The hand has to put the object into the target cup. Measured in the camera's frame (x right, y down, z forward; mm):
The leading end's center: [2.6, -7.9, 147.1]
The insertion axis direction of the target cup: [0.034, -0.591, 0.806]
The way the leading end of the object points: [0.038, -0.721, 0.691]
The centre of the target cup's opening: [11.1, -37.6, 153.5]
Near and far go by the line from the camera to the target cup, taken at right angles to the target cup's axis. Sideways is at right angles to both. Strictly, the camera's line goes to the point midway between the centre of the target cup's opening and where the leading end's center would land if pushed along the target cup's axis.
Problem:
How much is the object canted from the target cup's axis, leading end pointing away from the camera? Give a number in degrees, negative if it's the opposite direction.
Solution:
-10.0

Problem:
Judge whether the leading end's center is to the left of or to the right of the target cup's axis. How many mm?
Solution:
left, 8 mm

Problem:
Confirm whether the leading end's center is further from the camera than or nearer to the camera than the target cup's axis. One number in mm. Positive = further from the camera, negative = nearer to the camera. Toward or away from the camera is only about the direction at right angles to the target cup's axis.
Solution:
20
